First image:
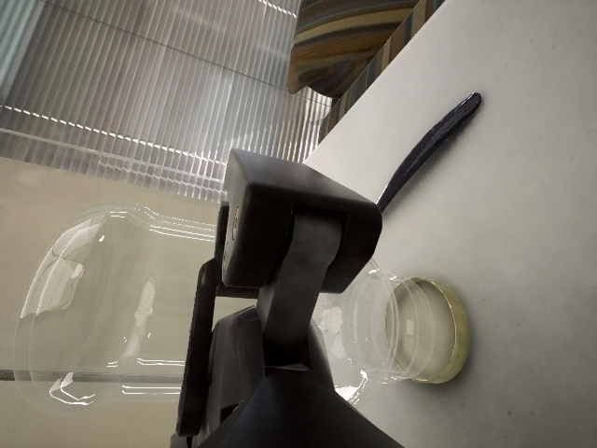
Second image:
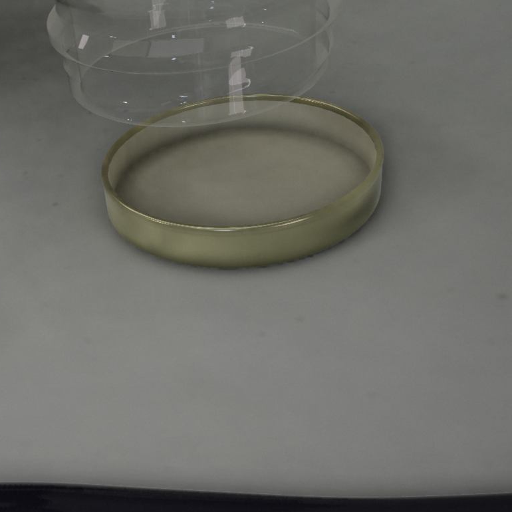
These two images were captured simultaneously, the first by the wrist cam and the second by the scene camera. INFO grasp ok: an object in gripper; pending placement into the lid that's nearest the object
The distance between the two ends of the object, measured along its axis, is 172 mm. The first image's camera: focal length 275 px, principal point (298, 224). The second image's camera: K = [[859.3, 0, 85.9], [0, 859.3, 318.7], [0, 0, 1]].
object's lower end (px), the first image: (398, 324)
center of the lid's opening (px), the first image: (414, 326)
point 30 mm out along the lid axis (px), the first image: (375, 321)
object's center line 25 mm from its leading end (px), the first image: (363, 321)
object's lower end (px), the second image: (196, 71)
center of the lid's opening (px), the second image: (237, 153)
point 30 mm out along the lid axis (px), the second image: (231, 29)
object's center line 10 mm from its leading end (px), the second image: (193, 28)
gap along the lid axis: 1.99 cm
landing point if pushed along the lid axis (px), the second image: (202, 149)
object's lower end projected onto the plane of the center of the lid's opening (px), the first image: (424, 327)

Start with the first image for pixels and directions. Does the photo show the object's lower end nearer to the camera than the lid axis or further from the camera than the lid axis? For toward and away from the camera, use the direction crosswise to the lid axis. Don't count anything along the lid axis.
nearer

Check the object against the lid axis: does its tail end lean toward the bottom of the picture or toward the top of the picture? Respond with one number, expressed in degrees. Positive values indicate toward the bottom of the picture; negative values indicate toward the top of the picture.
1

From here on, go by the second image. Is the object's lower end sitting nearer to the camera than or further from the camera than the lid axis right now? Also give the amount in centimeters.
0.39 cm further
